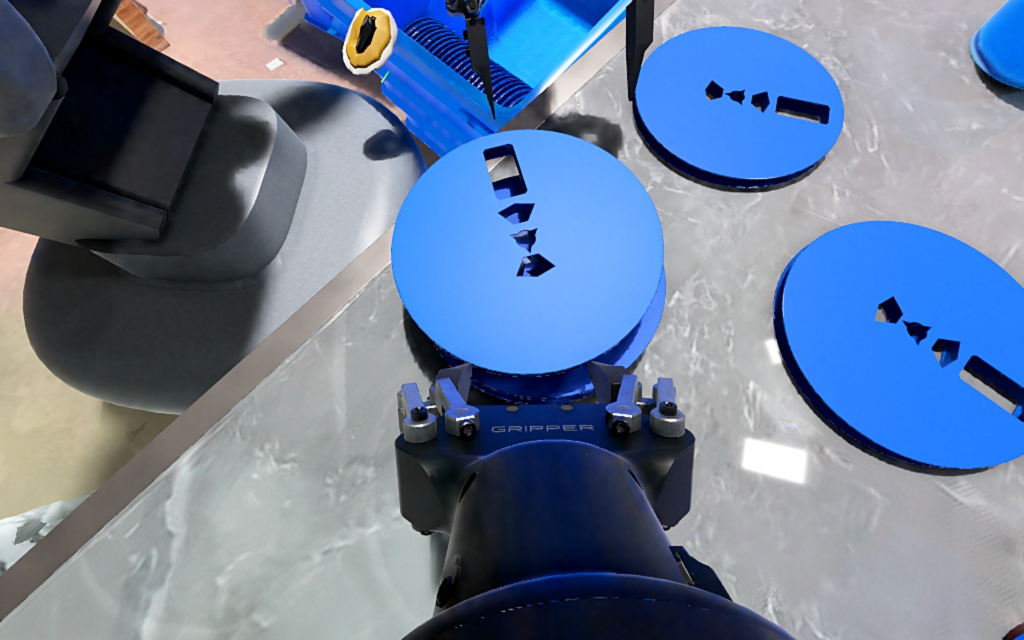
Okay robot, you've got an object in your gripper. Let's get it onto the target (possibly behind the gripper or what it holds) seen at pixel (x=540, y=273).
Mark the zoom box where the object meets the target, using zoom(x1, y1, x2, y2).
zoom(270, 60, 840, 630)
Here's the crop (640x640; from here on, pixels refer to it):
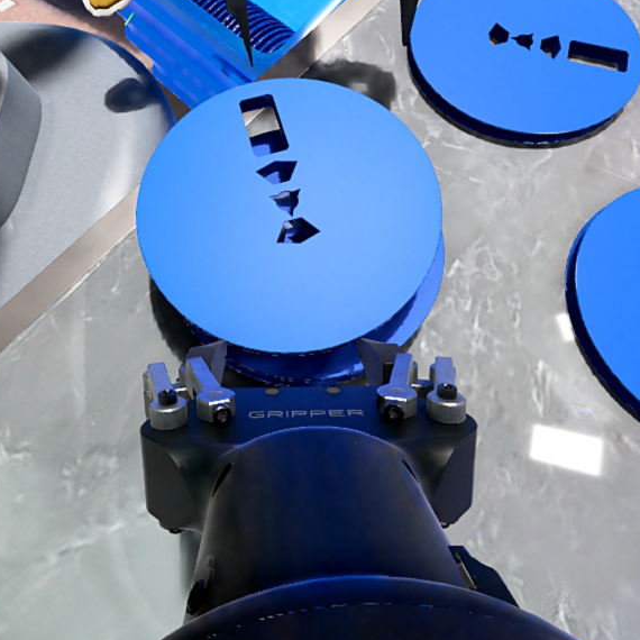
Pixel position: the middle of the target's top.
(304, 240)
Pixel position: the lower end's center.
(287, 210)
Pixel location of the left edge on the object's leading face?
(143, 206)
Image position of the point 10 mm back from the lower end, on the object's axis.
(287, 202)
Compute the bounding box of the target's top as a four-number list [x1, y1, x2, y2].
[167, 126, 444, 379]
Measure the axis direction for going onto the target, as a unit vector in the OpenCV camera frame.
[0.04, 0.32, 0.95]
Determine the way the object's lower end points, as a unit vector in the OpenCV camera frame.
[0.04, 0.29, 0.95]
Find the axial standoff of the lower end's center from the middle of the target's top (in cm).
1.98 cm
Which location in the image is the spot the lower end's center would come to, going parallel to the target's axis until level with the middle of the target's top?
(287, 225)
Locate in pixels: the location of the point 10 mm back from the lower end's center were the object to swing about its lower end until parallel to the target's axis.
(287, 201)
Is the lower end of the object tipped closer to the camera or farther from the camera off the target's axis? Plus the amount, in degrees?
farther, 1°
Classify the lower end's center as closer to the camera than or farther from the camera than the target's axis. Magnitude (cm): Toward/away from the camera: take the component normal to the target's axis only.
farther, 1.01 cm
